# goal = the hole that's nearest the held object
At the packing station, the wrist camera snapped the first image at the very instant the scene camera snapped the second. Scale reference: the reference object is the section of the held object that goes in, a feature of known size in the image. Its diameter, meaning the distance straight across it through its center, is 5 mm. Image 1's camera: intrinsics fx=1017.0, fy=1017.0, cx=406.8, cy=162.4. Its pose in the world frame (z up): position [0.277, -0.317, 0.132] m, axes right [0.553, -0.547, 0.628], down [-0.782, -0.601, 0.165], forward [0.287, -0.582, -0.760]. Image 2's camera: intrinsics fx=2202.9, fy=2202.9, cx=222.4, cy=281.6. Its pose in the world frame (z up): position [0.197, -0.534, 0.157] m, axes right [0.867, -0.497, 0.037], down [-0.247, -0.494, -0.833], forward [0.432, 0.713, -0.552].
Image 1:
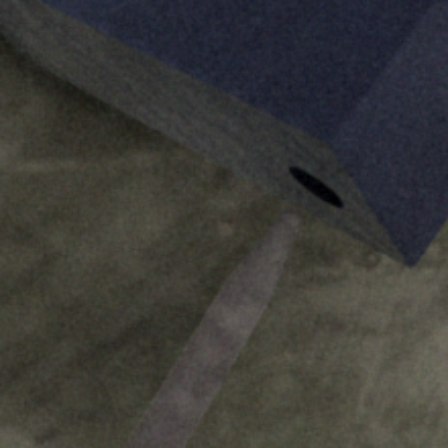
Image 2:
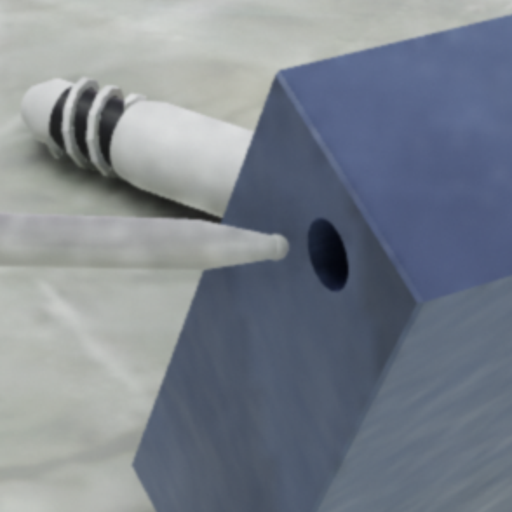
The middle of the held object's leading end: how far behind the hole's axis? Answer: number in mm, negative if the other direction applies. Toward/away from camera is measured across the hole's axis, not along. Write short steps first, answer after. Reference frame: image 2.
Image 2: leading end at [286, 247], hole at [327, 255]
Image 1: leading end at [294, 212], hole at [316, 187]
Let g be the gap along the axis, d the offset away from image 2's camera, and s the offset downward in image 2
s ≈ -1.8 mm
In image 2 it looks 3.7 mm out along the axis: 0.88 g + 0.48 d = 3.7
In image 1 it looks -0.3 mm across the axis (right is positive): -1.0 d + 0.06 s = -0.3
Solving: g = 4.1 mm, d = 0.2 mm
=> 0.2
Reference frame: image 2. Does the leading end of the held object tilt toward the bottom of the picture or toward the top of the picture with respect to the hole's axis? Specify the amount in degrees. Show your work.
Leading end at [286, 247]
30 mm back along its center line: [12, 240]
If it were straight, that would be at [13, 324]
The difference has a component of 80.5 px toward the top of the picture
At about 10.73 px/mm, that's 80.5 / 10.73 = 7.5 mm
Its back end leans asin(7.5 / 30) = 14° that way, so its leading end points toward the bottom of the picture
=> Down, 14 degrees
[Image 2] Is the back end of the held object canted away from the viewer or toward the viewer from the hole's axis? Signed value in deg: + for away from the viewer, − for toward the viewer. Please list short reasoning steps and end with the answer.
If it were straight, the held object would be seen about 63° from end-on
It's seen about 58° from end-on
Its back end leans 63 - 58 = 5° toward the viewer, so its leading end points away from the viewer
=> -5
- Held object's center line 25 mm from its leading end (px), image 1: [175, 411]
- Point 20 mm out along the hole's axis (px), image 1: [209, 333]
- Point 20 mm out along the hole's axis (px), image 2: [152, 305]
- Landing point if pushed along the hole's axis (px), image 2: [321, 237]
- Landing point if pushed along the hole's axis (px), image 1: [316, 183]
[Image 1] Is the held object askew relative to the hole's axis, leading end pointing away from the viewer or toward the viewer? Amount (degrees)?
Away, 15 degrees
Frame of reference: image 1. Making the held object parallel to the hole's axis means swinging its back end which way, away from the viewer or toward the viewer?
Away
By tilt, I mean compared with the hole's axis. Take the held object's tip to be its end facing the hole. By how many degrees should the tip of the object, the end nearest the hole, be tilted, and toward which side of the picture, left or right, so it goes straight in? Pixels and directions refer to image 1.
5° to the right
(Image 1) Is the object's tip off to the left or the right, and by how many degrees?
The left, 5°
